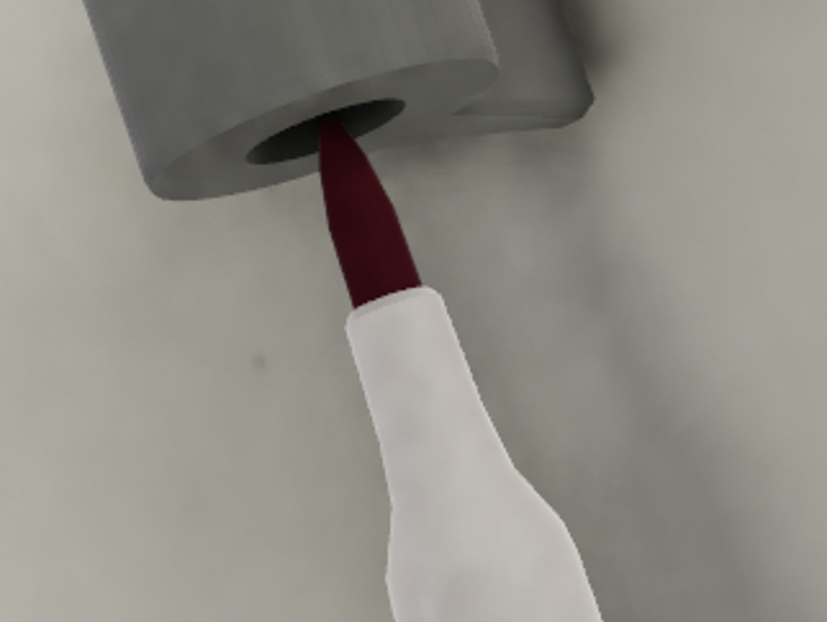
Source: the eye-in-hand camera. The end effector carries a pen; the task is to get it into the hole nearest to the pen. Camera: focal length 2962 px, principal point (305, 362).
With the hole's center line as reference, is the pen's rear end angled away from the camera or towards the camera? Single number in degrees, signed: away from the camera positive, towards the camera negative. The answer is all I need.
0

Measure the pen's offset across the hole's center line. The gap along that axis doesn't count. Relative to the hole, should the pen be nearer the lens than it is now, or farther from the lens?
Farther

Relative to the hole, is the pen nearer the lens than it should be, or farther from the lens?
Nearer
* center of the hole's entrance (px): (325, 132)
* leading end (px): (327, 117)
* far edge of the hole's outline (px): (331, 148)
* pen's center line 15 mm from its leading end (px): (431, 423)
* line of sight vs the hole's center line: 78°
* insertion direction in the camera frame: [-0.32, -0.94, 0.13]

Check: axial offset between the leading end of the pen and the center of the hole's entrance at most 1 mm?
yes
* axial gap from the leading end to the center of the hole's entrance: 0.5 mm
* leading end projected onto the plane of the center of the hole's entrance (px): (323, 107)
